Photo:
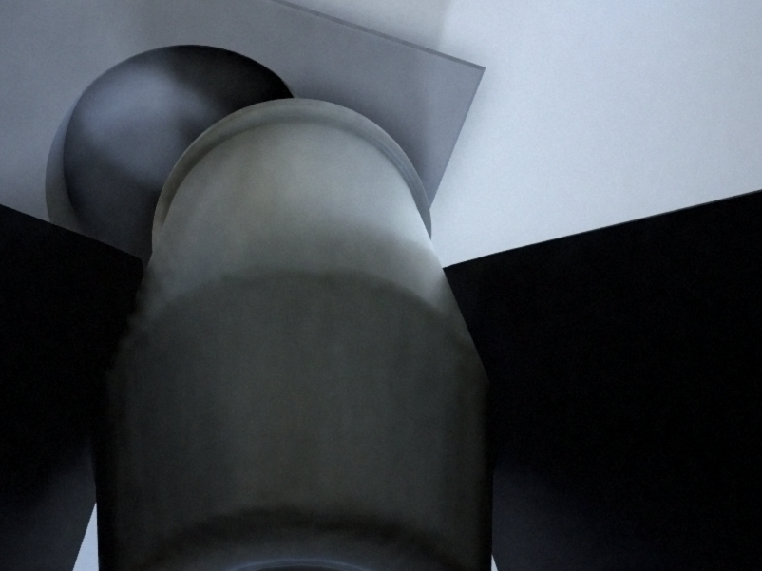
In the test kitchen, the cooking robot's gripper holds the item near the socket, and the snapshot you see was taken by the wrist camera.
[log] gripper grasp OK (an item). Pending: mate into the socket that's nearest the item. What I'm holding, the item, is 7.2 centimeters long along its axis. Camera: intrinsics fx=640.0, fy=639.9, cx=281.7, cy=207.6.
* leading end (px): [291, 234]
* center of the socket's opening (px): [191, 193]
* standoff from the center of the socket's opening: 3.9 mm
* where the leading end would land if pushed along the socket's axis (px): [287, 226]
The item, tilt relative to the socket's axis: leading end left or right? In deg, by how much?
8.5° right
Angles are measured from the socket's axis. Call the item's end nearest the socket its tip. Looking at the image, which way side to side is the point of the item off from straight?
Right
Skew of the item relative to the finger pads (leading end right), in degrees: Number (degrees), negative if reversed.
0.0
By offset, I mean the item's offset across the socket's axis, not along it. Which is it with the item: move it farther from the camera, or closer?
Move it closer to the camera, 10.3 mm.
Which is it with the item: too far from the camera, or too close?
Too far from the camera, 10.3 mm.
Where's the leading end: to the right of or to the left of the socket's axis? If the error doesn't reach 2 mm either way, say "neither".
right
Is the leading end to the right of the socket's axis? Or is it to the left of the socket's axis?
right
